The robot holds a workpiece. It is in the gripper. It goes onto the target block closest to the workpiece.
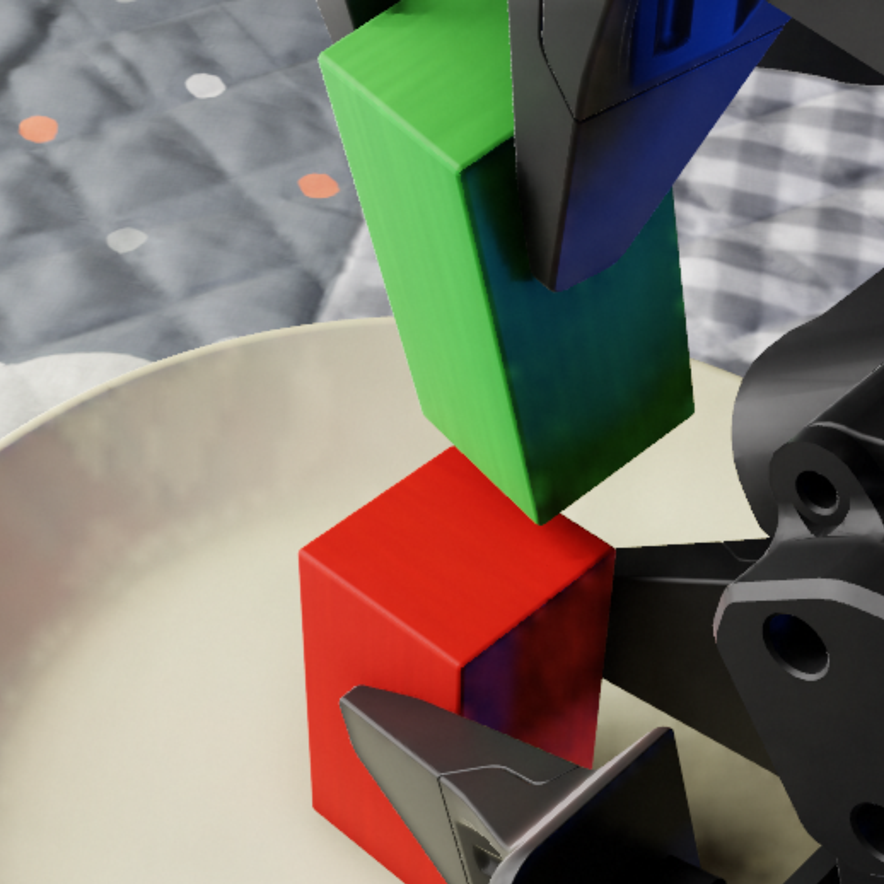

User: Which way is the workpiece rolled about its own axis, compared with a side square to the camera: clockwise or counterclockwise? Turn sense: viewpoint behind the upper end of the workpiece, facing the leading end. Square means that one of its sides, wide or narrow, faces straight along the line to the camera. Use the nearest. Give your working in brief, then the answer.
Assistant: Across its leading end, its midline runs from [478, 471] to [633, 359]
Square to the camera, that would run from [459, 435] to [655, 394]
So it's rolled about 30° counterclockwise
Answer: Counterclockwise

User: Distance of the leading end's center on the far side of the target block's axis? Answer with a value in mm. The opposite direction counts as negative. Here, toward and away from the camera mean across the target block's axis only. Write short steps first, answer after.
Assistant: Leading end at [557, 415], target block at [457, 547]
Gap along the axis ≈ 10.7 mm
Pushed straight on, it lands at [552, 470]
Its miss has a component of 82.4 px to the far side
Scale that way ≈ 4.83 px/mm
Offset = 82.4 / 4.83 = 17.1 mm
Answer: 17.1

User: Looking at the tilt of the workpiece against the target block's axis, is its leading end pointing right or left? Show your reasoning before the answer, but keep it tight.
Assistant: Leading end at [557, 415]
50 mm back along its center line: [506, 159]
If it were straight, that would be at [585, 104]
The difference has a component of 75.3 px left
At about 8.28 px/mm, that's 75.3 / 8.28 = 9.1 mm
Its upper end leans asin(9.1 / 50) = 10° that way, so its leading end points right
Answer: Right

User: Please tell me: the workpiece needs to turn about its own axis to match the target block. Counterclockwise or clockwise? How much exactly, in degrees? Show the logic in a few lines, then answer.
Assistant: Across its leading end, its midline runs from [478, 471] to [633, 359]
Matched to the target block, that would run from [490, 481] to [621, 351]
So it's rolled about 10° clockwise
Answer: Counterclockwise, 10°

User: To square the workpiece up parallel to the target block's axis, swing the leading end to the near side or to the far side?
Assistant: Near side

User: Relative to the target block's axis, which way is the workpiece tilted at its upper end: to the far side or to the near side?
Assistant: Near side
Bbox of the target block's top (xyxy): [293, 438, 620, 670]
